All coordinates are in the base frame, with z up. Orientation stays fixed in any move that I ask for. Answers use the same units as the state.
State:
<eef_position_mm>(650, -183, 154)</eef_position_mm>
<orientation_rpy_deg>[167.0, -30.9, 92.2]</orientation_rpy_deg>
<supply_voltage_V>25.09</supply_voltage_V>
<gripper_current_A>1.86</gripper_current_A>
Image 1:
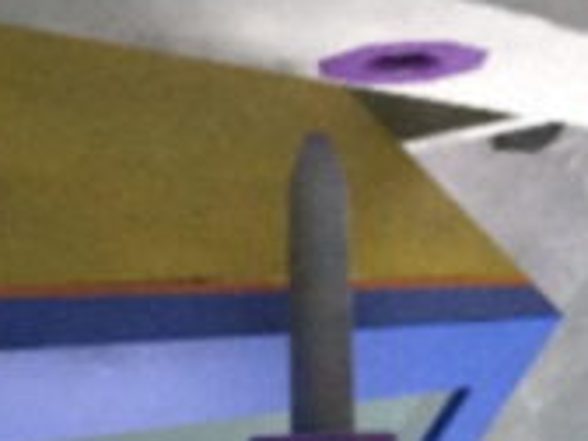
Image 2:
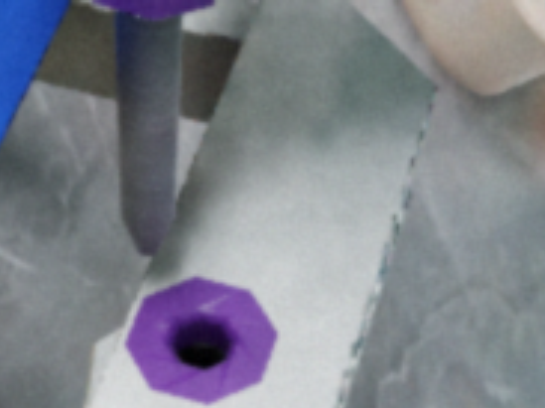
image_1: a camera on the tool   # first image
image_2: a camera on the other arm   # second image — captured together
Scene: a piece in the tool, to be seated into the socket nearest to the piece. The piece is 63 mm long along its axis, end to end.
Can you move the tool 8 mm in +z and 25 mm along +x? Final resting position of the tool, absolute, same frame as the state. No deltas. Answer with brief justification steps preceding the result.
Now at (650, -183, 154)
Move by (25, 0, 8)
x: 650 + 25 = 675
y: -183 + 0 = -183
z: 154 + 8 = 162
=> (675, -183, 162)
